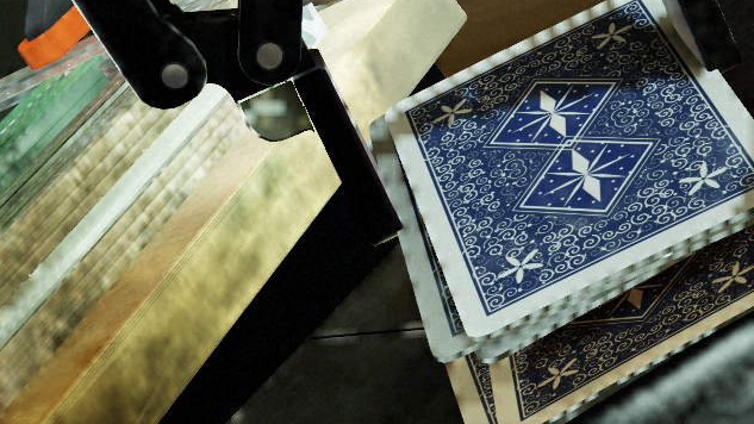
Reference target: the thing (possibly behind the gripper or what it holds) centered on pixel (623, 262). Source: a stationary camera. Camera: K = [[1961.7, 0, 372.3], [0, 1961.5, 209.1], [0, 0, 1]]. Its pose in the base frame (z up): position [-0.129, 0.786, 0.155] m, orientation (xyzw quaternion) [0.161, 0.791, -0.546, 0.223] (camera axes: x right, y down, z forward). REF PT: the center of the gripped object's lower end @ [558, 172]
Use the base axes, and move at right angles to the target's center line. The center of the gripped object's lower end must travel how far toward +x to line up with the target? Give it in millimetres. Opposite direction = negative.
-1.9
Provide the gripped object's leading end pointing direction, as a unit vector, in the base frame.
[0.11, -0.22, -0.97]
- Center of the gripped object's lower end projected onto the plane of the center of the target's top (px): [612, 259]
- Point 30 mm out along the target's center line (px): [547, 140]
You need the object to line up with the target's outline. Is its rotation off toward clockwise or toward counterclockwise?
It's off toward counterclockwise.
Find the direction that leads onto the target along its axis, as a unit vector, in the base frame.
[0.00, 0.00, -1.00]
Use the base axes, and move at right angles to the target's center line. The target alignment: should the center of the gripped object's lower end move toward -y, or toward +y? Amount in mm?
4.1 mm +y
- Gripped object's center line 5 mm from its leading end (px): [548, 152]
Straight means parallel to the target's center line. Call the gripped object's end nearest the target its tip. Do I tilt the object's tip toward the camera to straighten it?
Yes.
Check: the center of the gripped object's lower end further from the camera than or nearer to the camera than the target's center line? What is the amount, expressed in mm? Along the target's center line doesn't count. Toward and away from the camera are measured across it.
4.3 mm further
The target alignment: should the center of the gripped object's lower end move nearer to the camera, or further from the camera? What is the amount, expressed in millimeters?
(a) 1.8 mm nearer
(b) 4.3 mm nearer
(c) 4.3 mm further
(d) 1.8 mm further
b
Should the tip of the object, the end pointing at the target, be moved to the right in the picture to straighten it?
Yes
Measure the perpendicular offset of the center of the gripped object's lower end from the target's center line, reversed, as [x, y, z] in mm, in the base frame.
[-1.9, 4.1, 0.0]
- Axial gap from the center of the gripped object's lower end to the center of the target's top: 21.7 mm
